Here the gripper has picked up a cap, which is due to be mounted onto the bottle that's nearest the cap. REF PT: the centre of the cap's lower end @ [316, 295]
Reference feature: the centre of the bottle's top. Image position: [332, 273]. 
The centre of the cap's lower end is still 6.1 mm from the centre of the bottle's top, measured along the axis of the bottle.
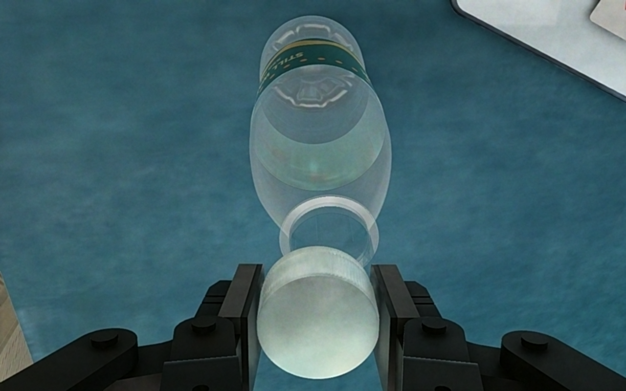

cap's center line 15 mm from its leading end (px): [318, 326]
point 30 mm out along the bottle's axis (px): [339, 349]
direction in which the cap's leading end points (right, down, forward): [-0.01, -0.35, 0.94]
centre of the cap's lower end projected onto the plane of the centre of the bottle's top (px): [316, 281]
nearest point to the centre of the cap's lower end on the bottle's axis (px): [333, 286]
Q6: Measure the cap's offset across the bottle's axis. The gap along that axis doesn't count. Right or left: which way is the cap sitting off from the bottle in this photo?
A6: left
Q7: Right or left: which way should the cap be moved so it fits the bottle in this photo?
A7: right
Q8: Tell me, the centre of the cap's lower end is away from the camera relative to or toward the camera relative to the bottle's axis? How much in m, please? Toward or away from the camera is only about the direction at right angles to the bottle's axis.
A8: away, 0.0026 m
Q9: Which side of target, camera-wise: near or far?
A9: Far.
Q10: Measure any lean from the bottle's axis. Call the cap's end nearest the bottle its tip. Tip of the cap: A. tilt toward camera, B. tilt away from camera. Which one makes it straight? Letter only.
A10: A
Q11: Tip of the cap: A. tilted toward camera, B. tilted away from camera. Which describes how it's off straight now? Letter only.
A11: B
